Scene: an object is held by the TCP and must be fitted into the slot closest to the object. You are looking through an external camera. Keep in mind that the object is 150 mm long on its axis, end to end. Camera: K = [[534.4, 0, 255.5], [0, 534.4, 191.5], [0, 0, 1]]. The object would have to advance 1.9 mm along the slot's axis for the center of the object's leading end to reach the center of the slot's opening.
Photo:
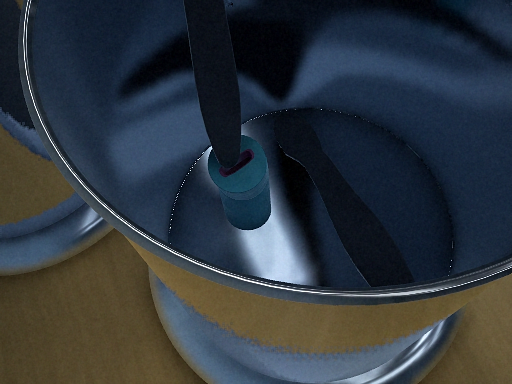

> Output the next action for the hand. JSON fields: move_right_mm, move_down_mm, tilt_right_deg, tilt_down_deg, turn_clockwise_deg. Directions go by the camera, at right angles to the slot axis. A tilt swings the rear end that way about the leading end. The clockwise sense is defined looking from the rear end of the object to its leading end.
{"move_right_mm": 2.0, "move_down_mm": -0.7, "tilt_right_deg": 1, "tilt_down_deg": 28, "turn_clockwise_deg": 0}
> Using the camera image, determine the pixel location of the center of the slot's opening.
(237, 163)
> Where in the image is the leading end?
(230, 164)
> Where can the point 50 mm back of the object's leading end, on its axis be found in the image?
(212, 46)
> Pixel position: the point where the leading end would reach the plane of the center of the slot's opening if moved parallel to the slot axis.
(231, 165)
